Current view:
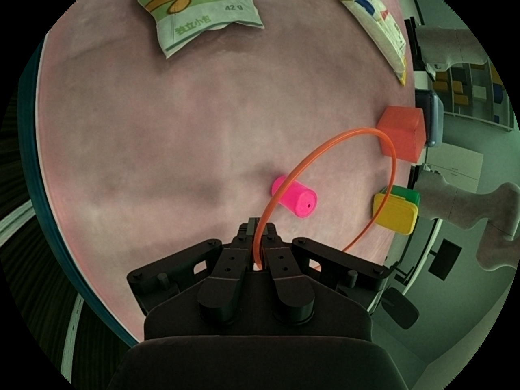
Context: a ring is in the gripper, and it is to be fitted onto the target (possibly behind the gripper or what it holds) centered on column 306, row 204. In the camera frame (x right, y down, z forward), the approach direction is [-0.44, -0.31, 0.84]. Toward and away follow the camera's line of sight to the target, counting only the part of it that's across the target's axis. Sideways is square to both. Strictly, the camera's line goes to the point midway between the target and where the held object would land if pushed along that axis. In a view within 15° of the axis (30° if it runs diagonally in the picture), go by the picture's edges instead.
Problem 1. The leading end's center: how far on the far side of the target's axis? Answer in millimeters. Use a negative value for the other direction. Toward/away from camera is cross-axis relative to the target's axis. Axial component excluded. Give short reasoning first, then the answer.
Leading end at [338, 217], target at [306, 204]
Gap along the axis ≈ 35.9 mm
Pushed straight on, it lands at [309, 201]
Its miss has a component of 1.4 px to the far side
Scale that way ≈ 0.73 px/mm
Offset = 1.4 / 0.73 = 1.9 mm
=> +1.9
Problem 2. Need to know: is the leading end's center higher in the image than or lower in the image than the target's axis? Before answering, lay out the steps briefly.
Leading end at [338, 217], target at [306, 204]
Gap along the axis ≈ 35.9 mm
Pushed straight on, it lands at [309, 201]
Its miss has a component of 3.8 px toward the top of the picture
Scale that way ≈ 1.09 px/mm
Offset = 3.8 / 1.09 = 3.5 mm
=> Higher
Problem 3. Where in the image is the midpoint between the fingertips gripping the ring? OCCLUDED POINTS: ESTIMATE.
[257, 231]
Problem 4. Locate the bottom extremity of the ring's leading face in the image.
[282, 276]
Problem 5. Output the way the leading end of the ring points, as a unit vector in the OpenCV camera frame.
[-0.39, -0.55, 0.74]
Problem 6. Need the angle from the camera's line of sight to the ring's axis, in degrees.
64 deg
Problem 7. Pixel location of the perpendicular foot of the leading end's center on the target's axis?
[335, 220]
